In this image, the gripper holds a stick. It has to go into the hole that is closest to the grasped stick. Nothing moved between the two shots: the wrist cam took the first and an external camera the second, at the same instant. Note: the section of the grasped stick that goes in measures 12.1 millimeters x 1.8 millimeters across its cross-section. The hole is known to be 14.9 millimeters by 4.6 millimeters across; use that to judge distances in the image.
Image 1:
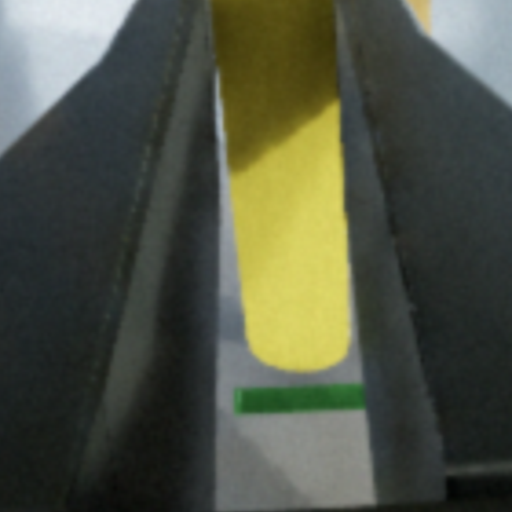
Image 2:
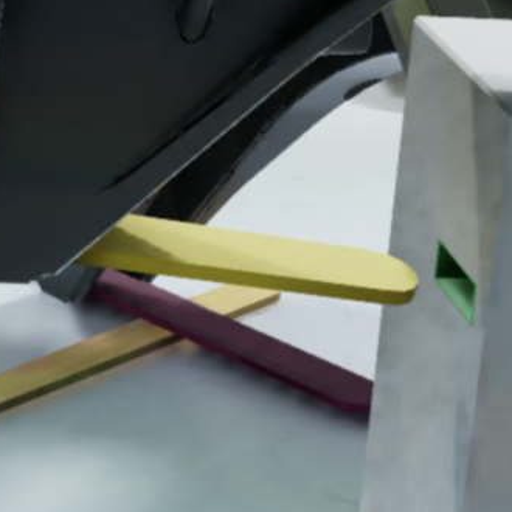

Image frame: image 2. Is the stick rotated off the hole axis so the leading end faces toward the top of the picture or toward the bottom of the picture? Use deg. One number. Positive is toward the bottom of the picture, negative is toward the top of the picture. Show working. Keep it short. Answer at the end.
Leading end at (414, 281)
30 mm back along its center line: (163, 246)
If it were straight, that would be at (157, 277)
The difference has a component of 31.5 px toward the top of the picture
At about 8.97 px/mm, that's 31.5 / 8.97 = 3.5 mm
Its tail end leans asin(3.5 / 30) = 7° that way, so its leading end points toward the bottom of the picture
Answer: 7

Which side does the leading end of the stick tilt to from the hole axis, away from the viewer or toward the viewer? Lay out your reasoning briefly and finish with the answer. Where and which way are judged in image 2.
If it were straight, the stick would be seen about 74° from end-on
It's seen about 70° from end-on
Its tail end leans 74 - 70 = 4° toward the viewer, so its leading end points away from the viewer
Answer: away
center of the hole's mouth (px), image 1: (303, 398)
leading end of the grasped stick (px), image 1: (302, 366)
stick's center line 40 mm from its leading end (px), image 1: (281, 79)
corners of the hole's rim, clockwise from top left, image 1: (240, 389), (364, 384), (367, 407), (240, 413)
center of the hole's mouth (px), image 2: (454, 281)
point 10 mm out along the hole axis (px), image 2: (371, 280)
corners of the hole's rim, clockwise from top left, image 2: (439, 241), (474, 285), (470, 323), (435, 278)
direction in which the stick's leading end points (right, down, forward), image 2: [0.93, 0.12, 0.34]
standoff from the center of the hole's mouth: 4.8 mm
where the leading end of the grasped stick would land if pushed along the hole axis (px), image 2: (454, 282)
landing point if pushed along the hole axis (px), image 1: (303, 398)
